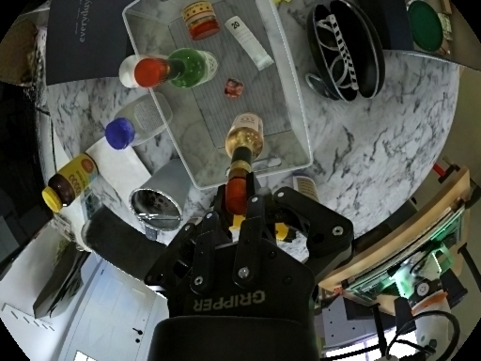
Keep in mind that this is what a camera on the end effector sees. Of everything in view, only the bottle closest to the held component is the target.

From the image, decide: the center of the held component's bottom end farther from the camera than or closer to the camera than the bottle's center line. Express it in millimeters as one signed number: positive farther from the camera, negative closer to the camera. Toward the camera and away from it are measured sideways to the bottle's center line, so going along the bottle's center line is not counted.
+3
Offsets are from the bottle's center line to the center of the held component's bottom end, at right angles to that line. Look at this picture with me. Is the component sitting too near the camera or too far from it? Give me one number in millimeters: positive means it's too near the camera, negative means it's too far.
-3 mm
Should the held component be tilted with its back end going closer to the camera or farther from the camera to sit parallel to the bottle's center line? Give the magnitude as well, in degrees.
Closer, 2°
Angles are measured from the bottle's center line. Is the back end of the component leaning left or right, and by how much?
Right, 4°
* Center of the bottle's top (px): (238, 184)
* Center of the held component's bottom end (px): (238, 188)
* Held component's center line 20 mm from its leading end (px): (238, 204)
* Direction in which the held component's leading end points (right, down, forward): [0.01, -0.59, 0.81]
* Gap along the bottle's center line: 2 mm
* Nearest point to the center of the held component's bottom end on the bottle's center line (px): (238, 185)
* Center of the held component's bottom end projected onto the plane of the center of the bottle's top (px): (238, 187)
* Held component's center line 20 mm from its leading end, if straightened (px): (236, 203)
